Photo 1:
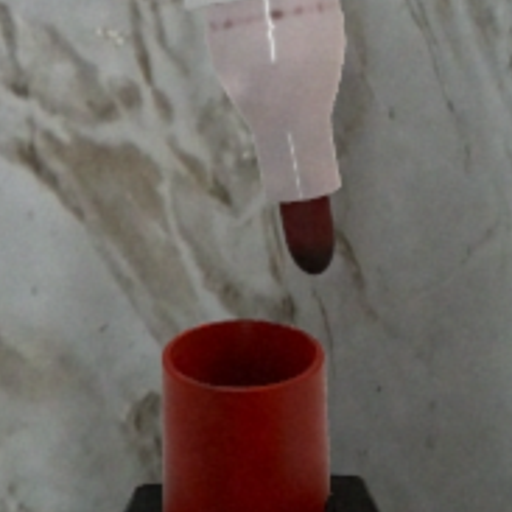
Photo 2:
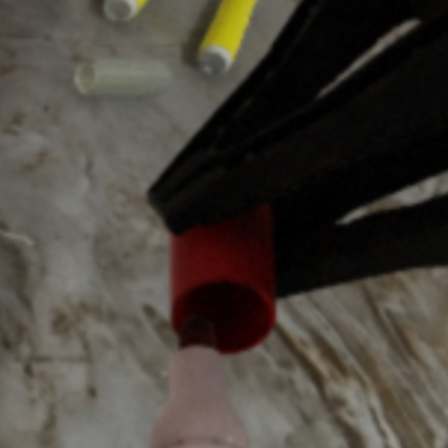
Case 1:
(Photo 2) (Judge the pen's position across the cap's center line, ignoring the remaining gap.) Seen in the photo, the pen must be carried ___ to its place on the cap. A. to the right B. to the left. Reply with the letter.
A
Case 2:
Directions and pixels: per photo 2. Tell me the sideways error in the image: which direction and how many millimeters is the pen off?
Left, 3.7 mm
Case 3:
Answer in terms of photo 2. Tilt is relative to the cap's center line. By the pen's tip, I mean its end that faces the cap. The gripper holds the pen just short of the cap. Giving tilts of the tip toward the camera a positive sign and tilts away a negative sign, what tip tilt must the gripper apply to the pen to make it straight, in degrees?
-10°
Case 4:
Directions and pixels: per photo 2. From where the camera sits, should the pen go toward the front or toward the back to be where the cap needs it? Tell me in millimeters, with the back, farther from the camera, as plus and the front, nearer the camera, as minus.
+6.0 mm
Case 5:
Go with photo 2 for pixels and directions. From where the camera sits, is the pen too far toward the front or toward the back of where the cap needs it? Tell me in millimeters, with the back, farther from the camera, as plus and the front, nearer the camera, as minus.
-6.0 mm
